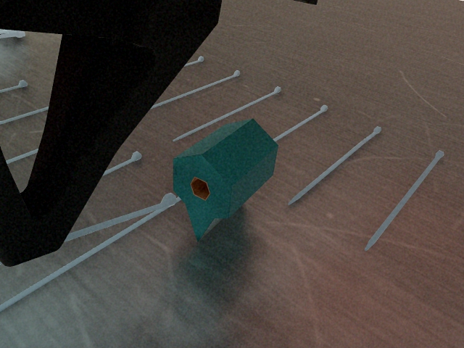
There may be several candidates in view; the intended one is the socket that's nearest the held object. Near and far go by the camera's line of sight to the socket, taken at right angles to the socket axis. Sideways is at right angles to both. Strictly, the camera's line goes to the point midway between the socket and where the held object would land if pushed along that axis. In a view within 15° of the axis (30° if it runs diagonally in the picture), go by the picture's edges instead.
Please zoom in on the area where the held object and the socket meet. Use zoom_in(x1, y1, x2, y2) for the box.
zoom_in(80, 140, 220, 280)
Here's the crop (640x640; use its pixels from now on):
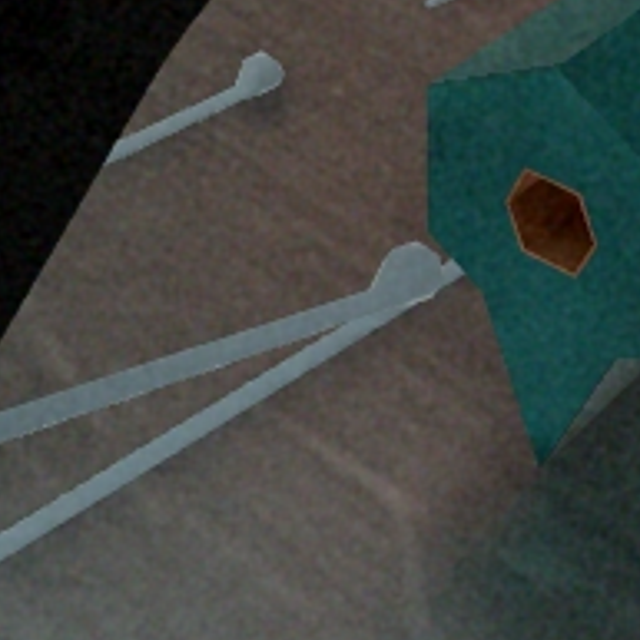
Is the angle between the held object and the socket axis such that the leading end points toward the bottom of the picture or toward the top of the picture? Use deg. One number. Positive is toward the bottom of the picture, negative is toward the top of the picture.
15
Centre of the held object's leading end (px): x=435, y=265
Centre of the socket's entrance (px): x=550, y=223
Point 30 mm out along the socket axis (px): x=308, y=417
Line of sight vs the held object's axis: 50°
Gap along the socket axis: 13.2 mm
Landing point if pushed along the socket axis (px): x=534, y=189
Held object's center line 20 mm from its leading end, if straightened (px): x=257, y=403
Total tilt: 16°
